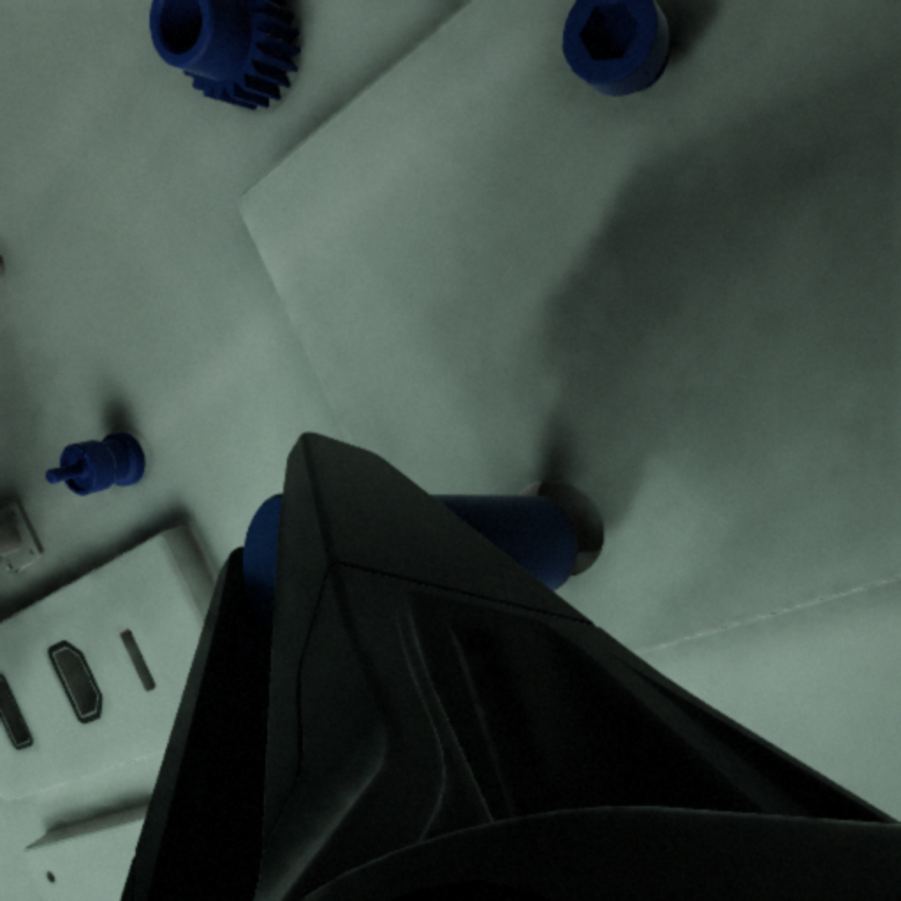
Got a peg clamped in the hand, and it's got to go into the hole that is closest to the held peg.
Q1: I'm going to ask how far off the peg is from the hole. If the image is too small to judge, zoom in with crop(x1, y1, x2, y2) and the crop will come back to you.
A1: crop(470, 430, 650, 610)
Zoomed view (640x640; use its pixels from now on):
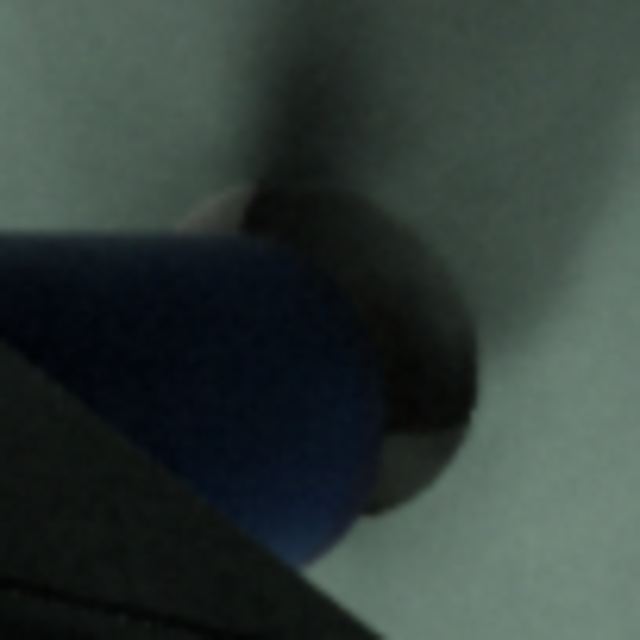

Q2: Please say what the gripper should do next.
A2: Swing the peg's tail end 17° right and 12° toward the bottom of the picture, pivoting on its leading end. Then push it straight in.
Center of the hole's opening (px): (302, 353)
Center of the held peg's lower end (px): (243, 406)
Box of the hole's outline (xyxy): [138, 181, 477, 520]
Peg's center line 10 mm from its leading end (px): (101, 416)
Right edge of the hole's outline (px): (477, 378)
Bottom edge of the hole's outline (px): (297, 519)
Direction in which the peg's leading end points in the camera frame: [0.68, 0.05, 0.73]
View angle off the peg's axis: 37°

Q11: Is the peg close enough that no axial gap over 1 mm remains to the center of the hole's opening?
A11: No
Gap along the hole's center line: 8.0 mm
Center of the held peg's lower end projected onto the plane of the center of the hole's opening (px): (302, 356)
